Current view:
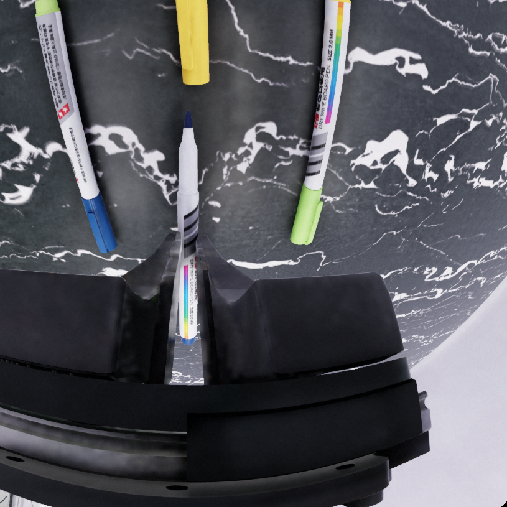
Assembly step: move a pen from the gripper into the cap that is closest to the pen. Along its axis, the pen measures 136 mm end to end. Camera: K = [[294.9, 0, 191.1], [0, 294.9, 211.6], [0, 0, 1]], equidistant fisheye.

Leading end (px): (188, 110)
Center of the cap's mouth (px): (196, 81)
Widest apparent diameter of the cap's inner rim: 22 px
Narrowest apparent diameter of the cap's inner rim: 6 px
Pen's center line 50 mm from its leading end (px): (188, 217)
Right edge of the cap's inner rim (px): (207, 81)
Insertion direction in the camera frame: [-0.06, -0.76, -0.65]
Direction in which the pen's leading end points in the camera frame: [0.01, -0.91, -0.41]
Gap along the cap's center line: 0.0118 m
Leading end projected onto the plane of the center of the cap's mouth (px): (186, 83)
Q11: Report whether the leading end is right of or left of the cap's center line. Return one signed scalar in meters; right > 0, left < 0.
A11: -0.0040
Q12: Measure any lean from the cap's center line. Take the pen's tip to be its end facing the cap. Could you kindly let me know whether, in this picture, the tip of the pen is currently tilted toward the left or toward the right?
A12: The tip is tilted toward the right.
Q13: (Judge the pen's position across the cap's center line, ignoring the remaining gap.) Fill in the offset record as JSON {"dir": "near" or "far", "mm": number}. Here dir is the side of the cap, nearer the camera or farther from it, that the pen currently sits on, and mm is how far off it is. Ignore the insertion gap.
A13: {"dir": "near", "mm": 2.7}
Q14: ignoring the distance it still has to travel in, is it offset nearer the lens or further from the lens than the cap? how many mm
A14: nearer the lens, 2.7 mm
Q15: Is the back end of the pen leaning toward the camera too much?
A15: Yes
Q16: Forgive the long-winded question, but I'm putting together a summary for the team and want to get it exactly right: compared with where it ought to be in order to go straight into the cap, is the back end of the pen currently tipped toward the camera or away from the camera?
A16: Toward
